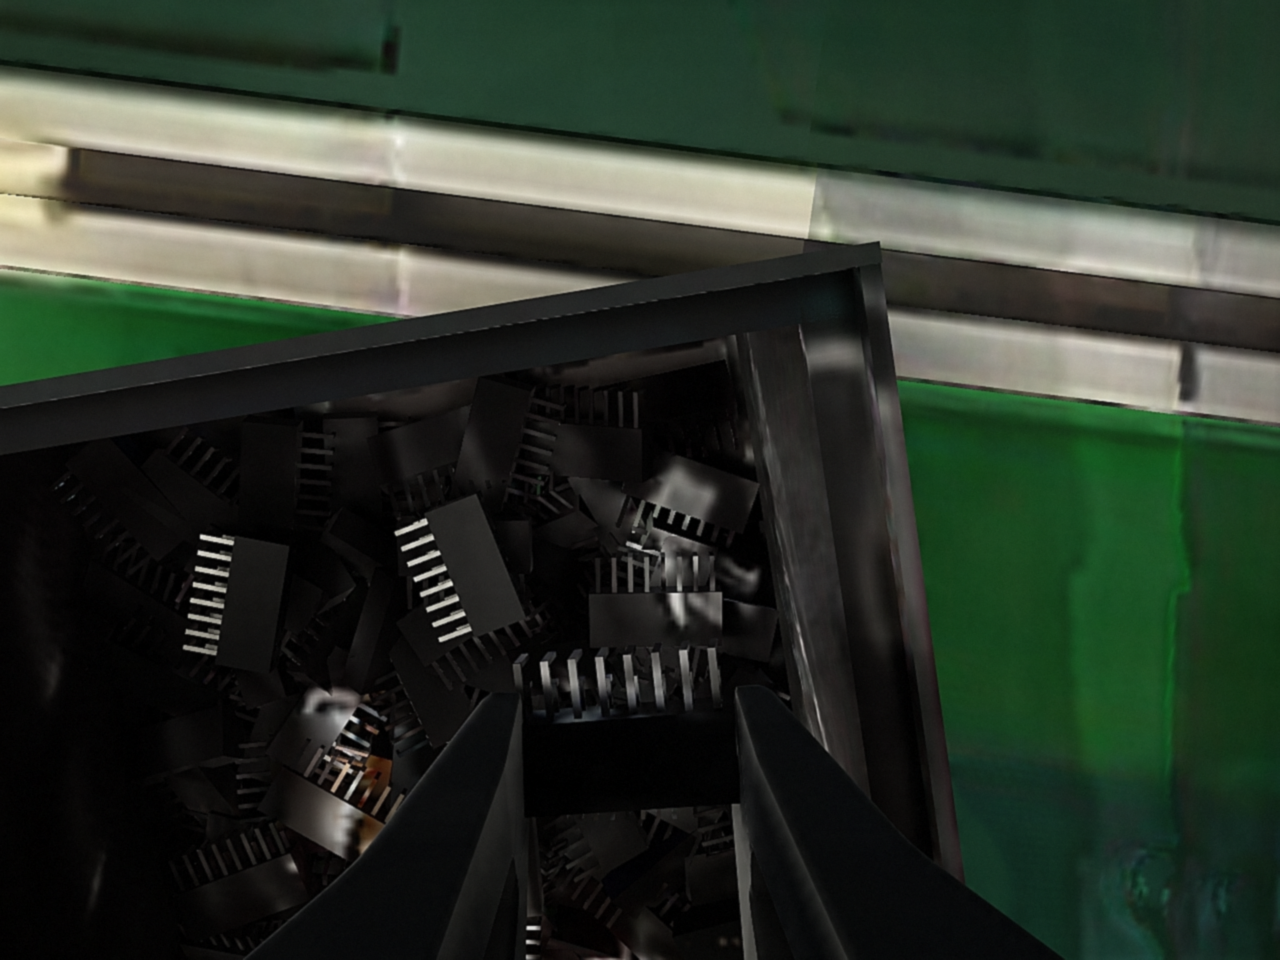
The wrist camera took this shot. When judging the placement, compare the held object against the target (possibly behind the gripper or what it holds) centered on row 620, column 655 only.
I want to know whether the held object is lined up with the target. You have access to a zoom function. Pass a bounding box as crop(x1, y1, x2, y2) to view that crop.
crop(330, 360, 830, 860)
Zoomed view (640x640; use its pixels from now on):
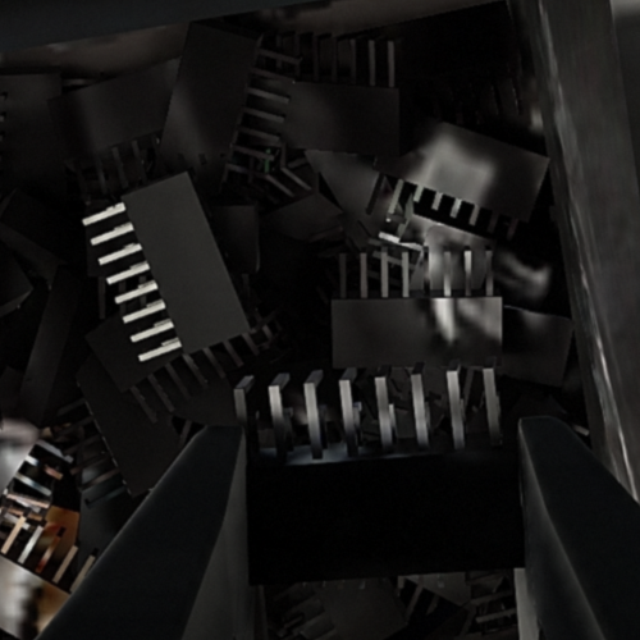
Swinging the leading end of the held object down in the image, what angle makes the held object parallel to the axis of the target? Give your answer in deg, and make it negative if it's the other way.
-2
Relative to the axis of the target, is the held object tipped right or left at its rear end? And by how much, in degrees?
Left, 6°
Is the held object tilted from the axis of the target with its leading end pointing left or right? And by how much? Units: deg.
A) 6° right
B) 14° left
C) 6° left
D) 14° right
A
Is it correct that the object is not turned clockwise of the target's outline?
Yes
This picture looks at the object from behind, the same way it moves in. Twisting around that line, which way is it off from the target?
Counterclockwise.
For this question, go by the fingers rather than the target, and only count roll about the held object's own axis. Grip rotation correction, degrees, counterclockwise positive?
-5°
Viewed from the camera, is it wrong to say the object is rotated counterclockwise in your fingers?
No
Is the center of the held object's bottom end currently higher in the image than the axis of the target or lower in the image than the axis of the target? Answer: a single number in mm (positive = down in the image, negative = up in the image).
-9
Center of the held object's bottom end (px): (379, 460)
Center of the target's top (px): (417, 332)
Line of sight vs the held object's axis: 18°
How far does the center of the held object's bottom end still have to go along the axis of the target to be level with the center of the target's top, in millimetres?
Can't tell exactly when looking along the axis: roughly 59 to 79 mm. A look from the side would help.
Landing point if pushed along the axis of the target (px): (387, 261)
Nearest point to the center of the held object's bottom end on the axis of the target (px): (427, 575)
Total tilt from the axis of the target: 6°
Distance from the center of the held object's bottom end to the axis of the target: 10 mm
